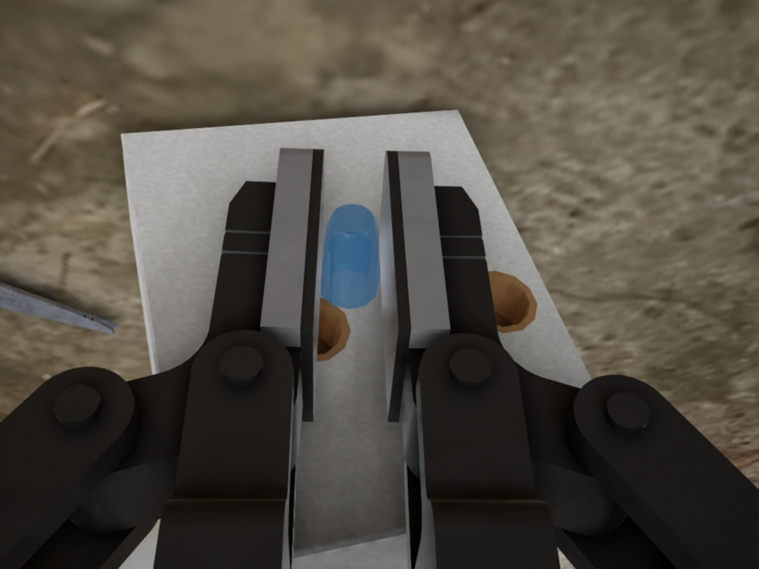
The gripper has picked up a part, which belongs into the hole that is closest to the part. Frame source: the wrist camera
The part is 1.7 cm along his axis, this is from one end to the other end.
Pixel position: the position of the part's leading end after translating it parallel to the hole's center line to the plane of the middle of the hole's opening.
(344, 309)

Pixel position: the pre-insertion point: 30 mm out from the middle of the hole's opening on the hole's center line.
(324, 214)

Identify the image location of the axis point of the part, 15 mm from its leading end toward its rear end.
(352, 227)

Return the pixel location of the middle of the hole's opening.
(308, 327)

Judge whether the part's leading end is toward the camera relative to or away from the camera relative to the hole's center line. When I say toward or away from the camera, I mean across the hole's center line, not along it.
away

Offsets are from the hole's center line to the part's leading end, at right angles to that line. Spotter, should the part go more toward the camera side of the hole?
Yes

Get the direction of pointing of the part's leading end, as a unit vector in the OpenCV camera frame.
[-0.07, 0.66, 0.75]

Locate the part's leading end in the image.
(348, 286)

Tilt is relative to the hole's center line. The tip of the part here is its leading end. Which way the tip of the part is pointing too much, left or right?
It points too much to the right.

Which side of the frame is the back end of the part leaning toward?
Left

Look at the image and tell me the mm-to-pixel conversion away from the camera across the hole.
4.4

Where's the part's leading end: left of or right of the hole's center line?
right

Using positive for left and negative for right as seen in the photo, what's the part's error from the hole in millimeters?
-5.9 mm
